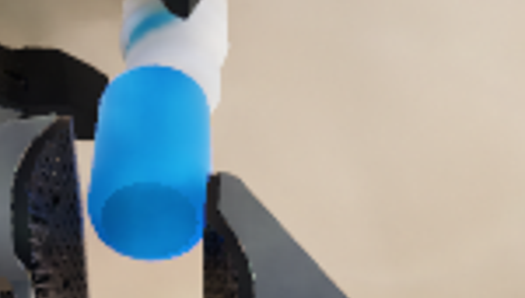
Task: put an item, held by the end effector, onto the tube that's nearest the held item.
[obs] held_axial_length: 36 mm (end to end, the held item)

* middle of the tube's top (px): (171, 94)
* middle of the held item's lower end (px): (154, 111)
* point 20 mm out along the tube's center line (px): (168, 159)
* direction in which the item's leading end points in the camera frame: [0.07, -0.50, 0.86]
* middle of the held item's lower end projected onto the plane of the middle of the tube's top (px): (155, 102)
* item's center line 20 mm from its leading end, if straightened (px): (150, 177)

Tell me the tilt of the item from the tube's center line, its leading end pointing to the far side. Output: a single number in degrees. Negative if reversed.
8

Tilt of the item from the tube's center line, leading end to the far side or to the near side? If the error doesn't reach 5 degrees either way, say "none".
far side

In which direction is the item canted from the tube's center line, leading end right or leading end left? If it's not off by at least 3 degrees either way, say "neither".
neither

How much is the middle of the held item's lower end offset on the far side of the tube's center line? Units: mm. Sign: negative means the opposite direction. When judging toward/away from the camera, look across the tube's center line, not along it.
2.7

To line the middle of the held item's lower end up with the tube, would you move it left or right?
right

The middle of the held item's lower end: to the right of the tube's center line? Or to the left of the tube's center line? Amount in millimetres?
3.6 mm left
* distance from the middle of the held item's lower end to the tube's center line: 4.5 mm
